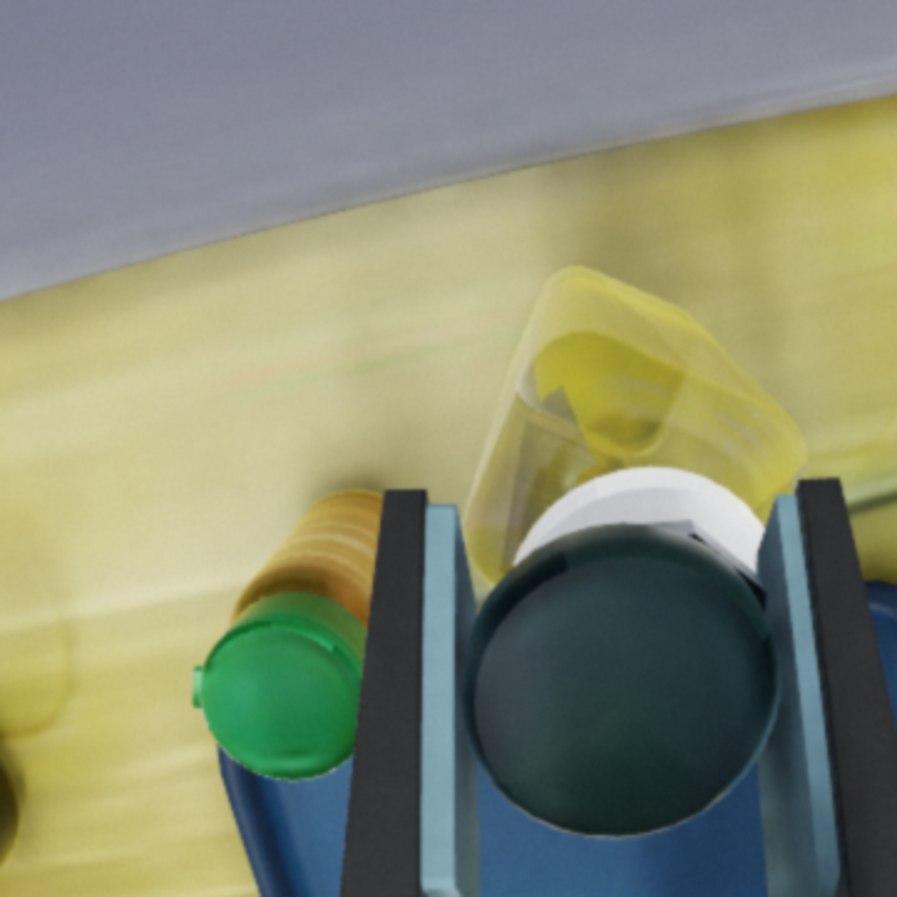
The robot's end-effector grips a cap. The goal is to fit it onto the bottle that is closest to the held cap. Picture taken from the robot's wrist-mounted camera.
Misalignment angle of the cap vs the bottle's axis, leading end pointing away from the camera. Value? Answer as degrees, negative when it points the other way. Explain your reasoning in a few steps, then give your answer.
Leading end at (617, 672)
10 mm back along its center line: (623, 704)
If it were straight, that would be at (622, 713)
The difference has a component of 8.7 px towards the camera
At about 9.36 px/mm, that's 8.7 / 9.36 = 0.9 mm
Its tail end leans asin(0.9 / 10) = 5° that way, so its leading end points away from the camera
Answer: 5
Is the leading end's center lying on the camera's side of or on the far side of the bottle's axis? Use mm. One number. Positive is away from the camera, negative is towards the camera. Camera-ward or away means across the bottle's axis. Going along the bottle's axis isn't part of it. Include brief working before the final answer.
Leading end at (617, 672), bottle at (654, 649)
Gap along the axis ≈ 4.2 mm
Pushed straight on, it lands at (616, 657)
Its miss has a component of 1.7 px away from the camera
Scale that way ≈ 8.57 px/mm
Offset = 1.7 / 8.57 = 0.2 mm
Answer: 0.2
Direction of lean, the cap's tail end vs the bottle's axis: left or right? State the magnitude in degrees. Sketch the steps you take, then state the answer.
Leading end at (617, 672)
10 mm back along its center line: (623, 704)
If it were straight, that would be at (622, 713)
The difference has a component of 2.6 px right
At about 10.46 px/mm, that's 2.6 / 10.46 = 0.2 mm
Its tail end leans asin(0.2 / 10) = 1° that way, so its leading end points left
Answer: Right, 1 degree
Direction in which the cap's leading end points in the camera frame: [-0.03, -0.08, 1.00]
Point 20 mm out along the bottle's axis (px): (670, 731)
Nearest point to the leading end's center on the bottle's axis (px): (657, 664)
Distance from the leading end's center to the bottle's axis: 4.2 mm
